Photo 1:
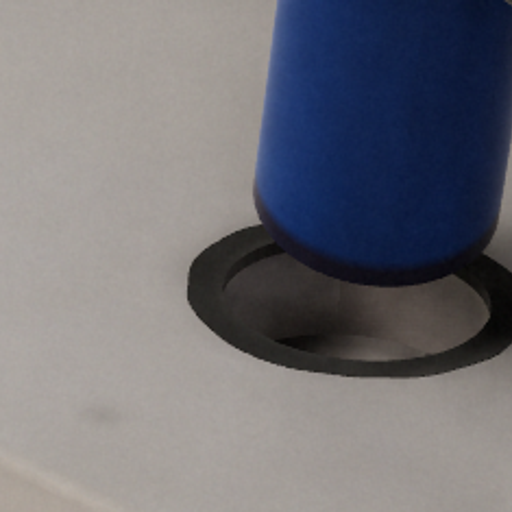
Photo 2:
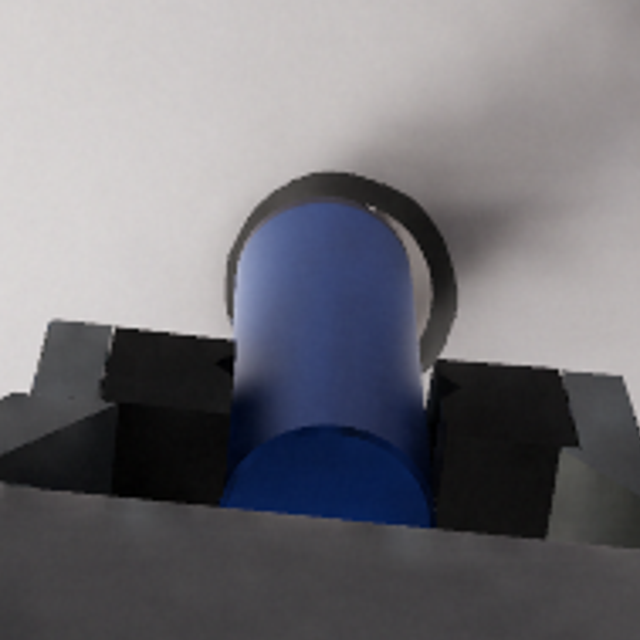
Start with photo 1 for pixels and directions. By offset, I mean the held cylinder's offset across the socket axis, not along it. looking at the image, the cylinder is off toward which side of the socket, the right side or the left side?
the right side
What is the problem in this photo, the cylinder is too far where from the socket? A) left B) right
B
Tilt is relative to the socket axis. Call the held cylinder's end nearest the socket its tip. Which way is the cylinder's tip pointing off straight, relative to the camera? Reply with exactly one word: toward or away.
away
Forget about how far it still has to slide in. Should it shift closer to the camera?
Yes
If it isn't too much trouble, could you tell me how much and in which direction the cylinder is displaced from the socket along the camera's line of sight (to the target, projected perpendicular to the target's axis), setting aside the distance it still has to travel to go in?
2.2 mm away from the camera
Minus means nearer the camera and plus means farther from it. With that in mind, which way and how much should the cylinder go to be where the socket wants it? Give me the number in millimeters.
-2.2 mm
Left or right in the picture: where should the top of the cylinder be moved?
Left
